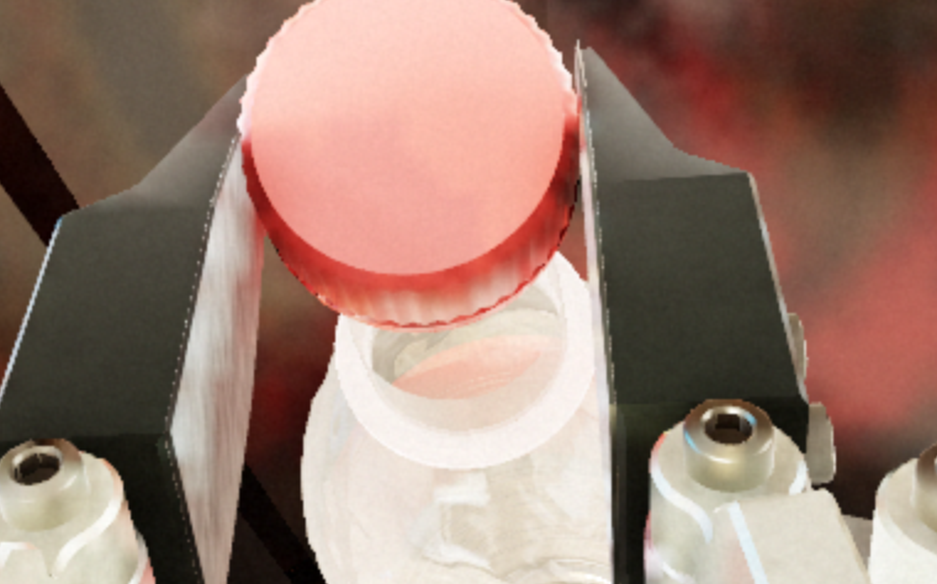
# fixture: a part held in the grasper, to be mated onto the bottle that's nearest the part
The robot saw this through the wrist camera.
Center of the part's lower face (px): [418, 178]
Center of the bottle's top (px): [464, 337]
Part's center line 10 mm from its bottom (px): [412, 147]
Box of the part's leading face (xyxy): [262, 32, 576, 333]
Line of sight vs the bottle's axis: 26 deg
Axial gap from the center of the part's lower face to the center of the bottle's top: 44.8 mm
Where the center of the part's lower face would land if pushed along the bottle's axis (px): [473, 364]
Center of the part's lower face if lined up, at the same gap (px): [408, 146]
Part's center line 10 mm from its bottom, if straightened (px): [402, 123]
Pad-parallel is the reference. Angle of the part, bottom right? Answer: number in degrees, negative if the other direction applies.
-1
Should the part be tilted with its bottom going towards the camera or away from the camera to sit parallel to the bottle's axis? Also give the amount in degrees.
15 deg towards
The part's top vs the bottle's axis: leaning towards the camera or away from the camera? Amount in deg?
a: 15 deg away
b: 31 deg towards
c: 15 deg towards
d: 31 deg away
c
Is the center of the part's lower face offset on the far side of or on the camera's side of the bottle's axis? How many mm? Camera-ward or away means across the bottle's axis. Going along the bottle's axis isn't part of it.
3.8 mm to the camera's side
